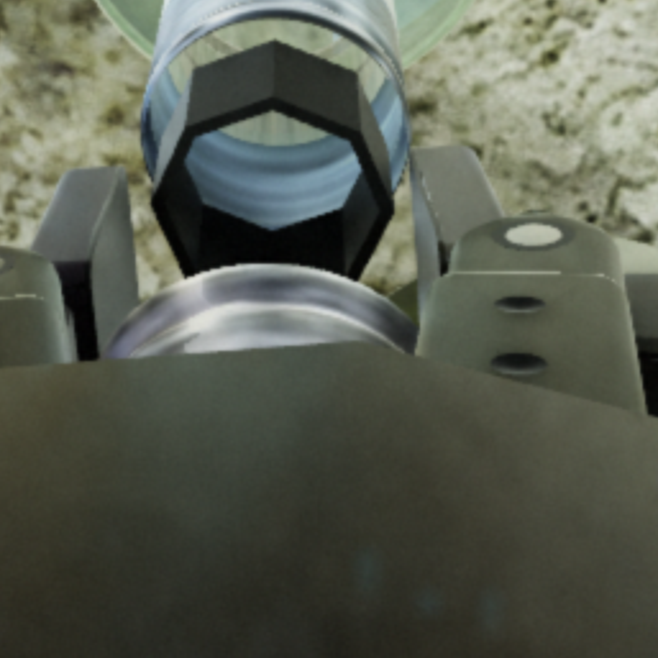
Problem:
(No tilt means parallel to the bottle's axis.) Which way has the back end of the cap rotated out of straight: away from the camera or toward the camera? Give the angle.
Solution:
Away from the camera, 8°
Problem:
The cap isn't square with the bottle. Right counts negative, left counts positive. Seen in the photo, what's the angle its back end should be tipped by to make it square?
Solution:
2°
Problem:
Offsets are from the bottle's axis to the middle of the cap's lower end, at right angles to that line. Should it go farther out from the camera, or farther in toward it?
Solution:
Farther in toward the camera, 1.9 mm.
